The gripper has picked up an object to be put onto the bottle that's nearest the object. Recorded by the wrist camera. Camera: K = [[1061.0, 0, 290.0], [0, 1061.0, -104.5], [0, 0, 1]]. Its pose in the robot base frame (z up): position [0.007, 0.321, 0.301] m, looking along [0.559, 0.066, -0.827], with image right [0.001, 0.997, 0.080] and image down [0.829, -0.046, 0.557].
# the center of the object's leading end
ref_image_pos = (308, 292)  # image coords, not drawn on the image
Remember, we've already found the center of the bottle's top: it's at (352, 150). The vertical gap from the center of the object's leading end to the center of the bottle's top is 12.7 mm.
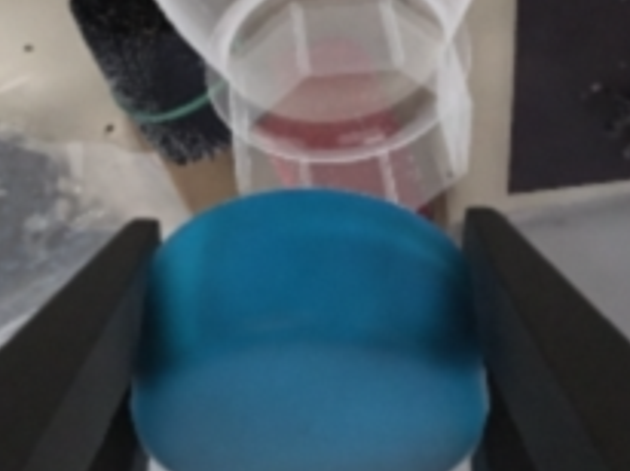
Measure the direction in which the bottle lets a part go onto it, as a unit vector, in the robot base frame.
[0.00, 0.00, -1.00]
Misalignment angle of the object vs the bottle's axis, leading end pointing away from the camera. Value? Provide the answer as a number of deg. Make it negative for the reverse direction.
-1
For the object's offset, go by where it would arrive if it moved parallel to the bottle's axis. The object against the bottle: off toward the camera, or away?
away
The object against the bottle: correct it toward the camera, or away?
toward the camera
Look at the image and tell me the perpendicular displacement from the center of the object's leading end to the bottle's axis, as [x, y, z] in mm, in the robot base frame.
[-6.1, 5.9, 0.0]
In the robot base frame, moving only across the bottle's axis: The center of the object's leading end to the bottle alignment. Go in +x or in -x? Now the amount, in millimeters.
-x, 6.1 mm
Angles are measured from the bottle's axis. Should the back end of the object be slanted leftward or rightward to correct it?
It should be slanted rightward.
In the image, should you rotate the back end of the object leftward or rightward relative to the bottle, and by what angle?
Rightward, 5°
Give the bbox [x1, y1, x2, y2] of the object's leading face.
[146, 184, 472, 382]
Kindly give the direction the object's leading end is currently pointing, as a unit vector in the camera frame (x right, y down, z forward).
[0.01, -0.58, 0.82]
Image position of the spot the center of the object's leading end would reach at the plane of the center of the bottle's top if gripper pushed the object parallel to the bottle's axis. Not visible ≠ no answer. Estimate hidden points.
(297, 192)
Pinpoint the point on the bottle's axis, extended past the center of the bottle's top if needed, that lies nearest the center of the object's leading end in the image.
(369, 249)
